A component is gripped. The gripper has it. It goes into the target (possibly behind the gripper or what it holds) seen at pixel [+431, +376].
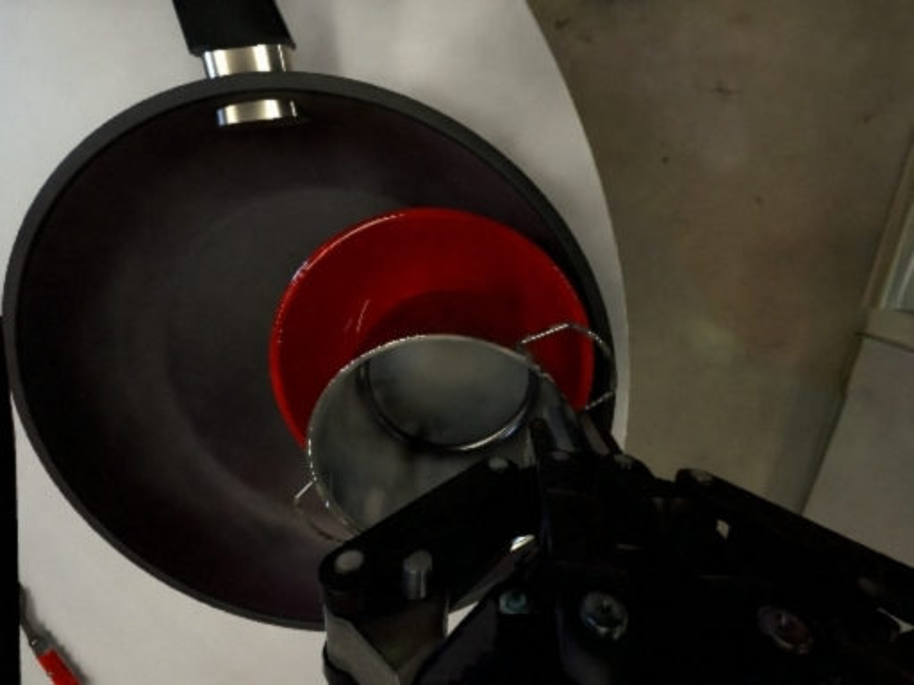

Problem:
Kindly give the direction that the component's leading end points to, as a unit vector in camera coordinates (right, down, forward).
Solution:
[0.01, -0.36, 0.93]
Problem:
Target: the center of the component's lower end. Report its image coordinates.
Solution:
(449, 376)
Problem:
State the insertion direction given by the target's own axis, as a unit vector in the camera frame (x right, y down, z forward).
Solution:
[0.01, -0.31, 0.95]
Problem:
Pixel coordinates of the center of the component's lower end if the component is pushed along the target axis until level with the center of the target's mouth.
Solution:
(449, 374)
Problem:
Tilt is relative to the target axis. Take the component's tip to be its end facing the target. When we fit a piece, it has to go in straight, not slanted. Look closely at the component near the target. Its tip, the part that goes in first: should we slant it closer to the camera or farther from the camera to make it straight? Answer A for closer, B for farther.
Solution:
B
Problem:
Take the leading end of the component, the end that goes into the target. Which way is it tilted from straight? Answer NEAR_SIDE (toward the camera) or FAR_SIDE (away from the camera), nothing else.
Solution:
NEAR_SIDE
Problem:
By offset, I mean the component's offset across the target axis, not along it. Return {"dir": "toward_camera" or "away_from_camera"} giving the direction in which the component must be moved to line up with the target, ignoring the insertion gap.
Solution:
{"dir": "away_from_camera"}
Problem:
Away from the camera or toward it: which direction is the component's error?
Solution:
Toward the camera.
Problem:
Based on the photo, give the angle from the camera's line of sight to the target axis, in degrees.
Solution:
23 degrees
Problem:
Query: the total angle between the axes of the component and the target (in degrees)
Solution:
3 degrees
